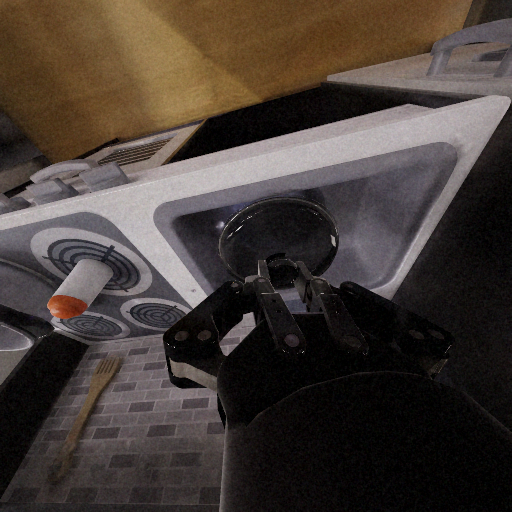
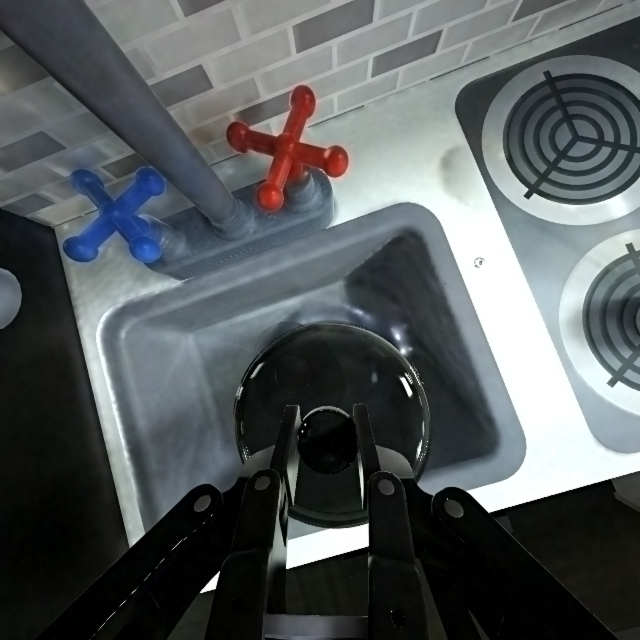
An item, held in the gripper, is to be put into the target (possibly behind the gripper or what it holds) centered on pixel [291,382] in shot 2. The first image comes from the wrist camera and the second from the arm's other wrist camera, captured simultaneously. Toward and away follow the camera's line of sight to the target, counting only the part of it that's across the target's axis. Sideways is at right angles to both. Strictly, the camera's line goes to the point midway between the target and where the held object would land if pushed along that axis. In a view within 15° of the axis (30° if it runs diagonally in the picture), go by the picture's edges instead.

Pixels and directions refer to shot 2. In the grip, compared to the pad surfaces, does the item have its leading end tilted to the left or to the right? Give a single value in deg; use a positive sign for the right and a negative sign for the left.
0
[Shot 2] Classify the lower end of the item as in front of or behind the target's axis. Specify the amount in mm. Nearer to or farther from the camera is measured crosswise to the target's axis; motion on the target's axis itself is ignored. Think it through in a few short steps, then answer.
Shot 2: leading end at (330, 417), target at (291, 382)
Shot 1: leading end at (277, 248), target at (295, 257)
Let g be the gap along the axis, d the offset away from shot 2's camera, and s the offset to the right in shot 2
s ≈ 32.1 mm
In shot 2 it looks -3.5 mm out along the axis: 0.27 g + 0.9 d - 0.34 s = -3.5
In shot 1 it looks -12.5 mm out along the axis: 0.74 g - 0.43 d - 0.52 s = -12.5
Solving: g = 8.9 mm, d = 5.6 mm
=> 5.6 mm behind
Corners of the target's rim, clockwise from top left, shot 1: (166, 218), (441, 160), (382, 282), (224, 304)
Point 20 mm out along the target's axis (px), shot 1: (299, 270)
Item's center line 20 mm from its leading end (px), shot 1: (279, 263)
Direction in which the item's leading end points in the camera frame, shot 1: [-0.03, -0.71, 0.70]
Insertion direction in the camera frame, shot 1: [-0.03, -0.71, 0.70]
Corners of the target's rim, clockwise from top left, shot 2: (112, 324), (413, 216), (504, 451), (168, 550)
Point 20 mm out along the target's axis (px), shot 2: (284, 389)
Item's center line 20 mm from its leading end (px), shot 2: (329, 429)
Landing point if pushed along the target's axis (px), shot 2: (331, 412)
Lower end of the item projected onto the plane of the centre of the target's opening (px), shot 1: (276, 243)
